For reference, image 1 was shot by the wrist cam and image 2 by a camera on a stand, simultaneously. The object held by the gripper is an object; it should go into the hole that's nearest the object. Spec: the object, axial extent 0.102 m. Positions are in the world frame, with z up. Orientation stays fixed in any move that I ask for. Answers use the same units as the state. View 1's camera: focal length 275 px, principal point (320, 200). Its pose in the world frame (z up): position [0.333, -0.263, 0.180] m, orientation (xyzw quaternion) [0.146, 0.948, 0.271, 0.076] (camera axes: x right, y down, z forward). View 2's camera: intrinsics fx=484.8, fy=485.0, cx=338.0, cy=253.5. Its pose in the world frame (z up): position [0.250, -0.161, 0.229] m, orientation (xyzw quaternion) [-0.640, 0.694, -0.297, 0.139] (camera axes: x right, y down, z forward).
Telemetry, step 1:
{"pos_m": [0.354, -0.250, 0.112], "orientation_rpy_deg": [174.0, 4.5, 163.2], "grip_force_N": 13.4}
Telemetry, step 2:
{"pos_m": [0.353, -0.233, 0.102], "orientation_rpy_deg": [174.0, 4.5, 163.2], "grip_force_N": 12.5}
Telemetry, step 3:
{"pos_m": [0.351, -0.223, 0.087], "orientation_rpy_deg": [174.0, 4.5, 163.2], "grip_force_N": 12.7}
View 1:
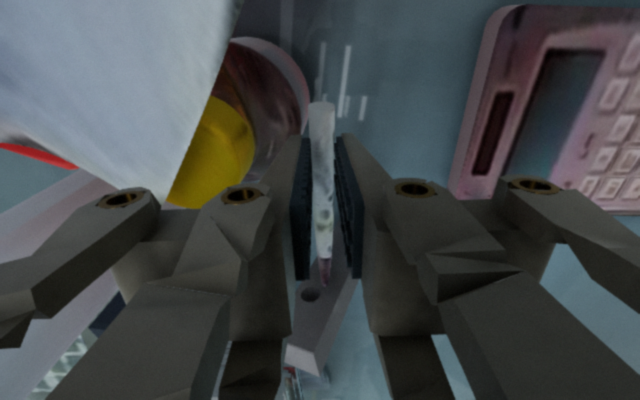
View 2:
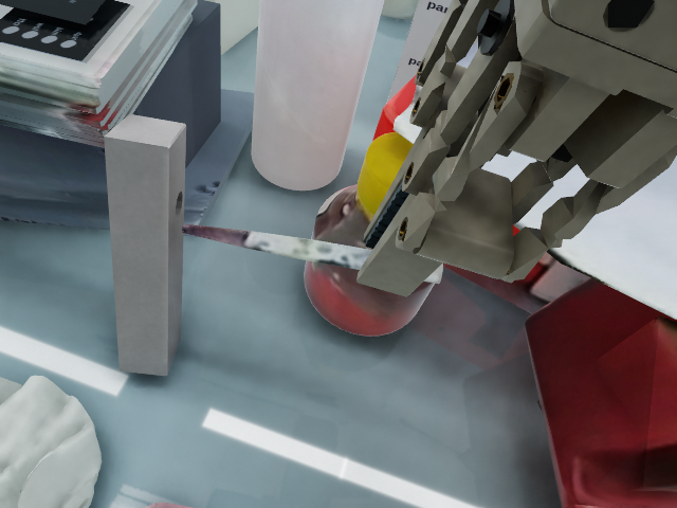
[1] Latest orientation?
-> [174.0, 4.5, 163.2]
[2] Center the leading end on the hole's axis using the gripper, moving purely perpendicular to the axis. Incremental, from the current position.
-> [0.008, -0.002, 0.004]
